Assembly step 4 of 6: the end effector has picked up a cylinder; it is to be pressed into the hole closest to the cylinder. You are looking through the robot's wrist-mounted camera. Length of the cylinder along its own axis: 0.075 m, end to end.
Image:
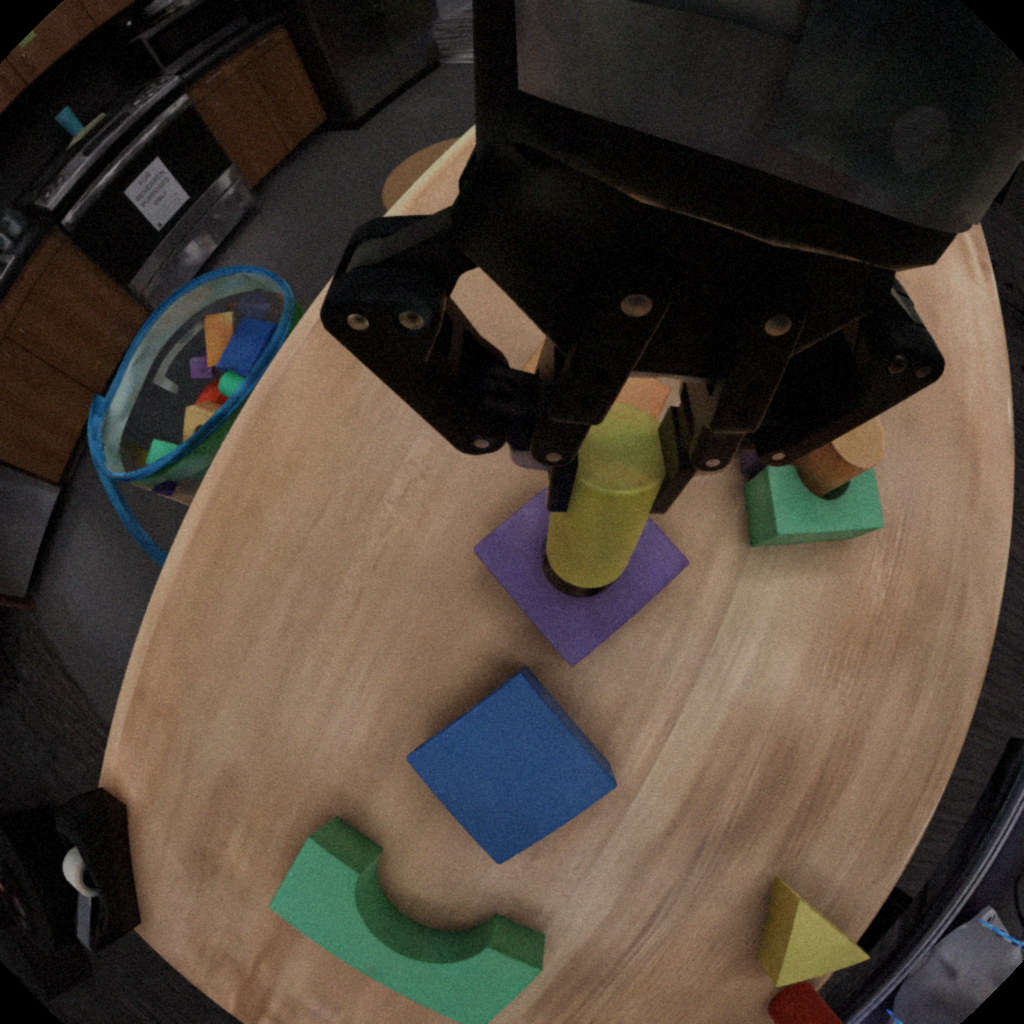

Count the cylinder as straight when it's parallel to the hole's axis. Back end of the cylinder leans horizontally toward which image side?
Right
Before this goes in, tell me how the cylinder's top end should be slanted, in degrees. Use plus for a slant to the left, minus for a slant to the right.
+5.0°
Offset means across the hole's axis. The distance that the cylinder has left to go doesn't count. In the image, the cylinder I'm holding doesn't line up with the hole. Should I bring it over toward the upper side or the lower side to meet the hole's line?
lower
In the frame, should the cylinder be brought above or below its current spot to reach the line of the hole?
Below
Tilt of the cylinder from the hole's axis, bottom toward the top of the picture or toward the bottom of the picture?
down
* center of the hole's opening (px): x=581, y=556
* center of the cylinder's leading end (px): x=587, y=549
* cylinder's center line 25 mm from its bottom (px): x=595, y=522
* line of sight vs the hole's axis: 8.5 degrees
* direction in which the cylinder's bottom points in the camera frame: [0.01, 0.52, 0.85]
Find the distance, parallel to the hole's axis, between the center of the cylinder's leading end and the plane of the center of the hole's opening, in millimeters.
Unclear when looking along the axis: about 7 to 30 mm. A side view would settle it.
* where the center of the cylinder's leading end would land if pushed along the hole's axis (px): x=586, y=553
